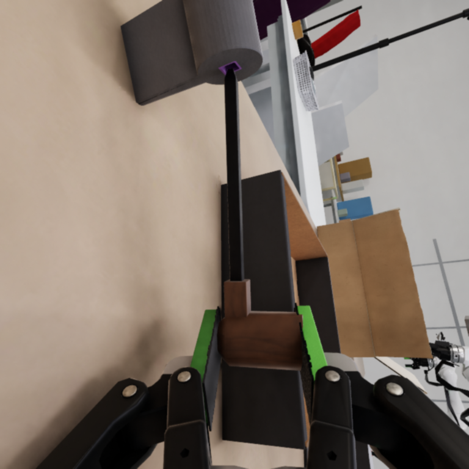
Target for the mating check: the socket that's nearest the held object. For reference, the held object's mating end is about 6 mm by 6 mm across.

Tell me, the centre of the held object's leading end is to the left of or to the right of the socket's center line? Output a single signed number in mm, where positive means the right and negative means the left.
+0.2
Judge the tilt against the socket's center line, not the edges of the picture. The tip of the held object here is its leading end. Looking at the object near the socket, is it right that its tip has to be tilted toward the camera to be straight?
Yes
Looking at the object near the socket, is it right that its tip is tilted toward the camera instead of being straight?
No
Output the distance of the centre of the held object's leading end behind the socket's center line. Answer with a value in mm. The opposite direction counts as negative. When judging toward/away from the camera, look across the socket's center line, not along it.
+0.3
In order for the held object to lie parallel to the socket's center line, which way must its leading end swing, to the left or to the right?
left
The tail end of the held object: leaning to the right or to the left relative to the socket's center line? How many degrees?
left, 8.8°
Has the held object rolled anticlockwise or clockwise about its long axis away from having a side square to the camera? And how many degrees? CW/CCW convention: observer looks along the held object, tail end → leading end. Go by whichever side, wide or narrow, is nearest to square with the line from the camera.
Unclear from this view: somewhere between 16.0° clockwise and 23.0° anticlockwise. A closer look or another angle would help.
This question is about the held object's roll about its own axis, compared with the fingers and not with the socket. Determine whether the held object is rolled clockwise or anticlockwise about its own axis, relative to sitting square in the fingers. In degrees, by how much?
Hard to tell from this view: probably between 7.0° clockwise and 32.0° anticlockwise. I'd look again from closer, or from another side.
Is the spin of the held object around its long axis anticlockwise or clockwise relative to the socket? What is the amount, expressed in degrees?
Hard to tell from this view: probably between 28.0° clockwise and 10.0° anticlockwise. A closer look or another angle would help.
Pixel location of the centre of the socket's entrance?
[230, 68]
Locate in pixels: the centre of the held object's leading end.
[230, 69]
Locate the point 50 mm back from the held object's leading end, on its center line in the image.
[233, 168]
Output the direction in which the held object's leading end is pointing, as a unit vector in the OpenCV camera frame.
[-0.03, -1.00, 0.03]
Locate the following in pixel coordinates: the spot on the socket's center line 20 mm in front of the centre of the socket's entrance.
[237, 108]
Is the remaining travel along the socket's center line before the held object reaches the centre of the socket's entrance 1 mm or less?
yes
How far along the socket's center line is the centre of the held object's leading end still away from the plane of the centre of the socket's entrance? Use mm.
0.6 mm
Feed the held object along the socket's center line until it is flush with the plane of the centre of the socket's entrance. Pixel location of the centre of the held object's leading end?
[230, 68]
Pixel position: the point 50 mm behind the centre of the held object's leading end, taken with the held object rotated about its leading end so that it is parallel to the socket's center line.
[249, 167]
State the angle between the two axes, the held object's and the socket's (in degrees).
10.2°
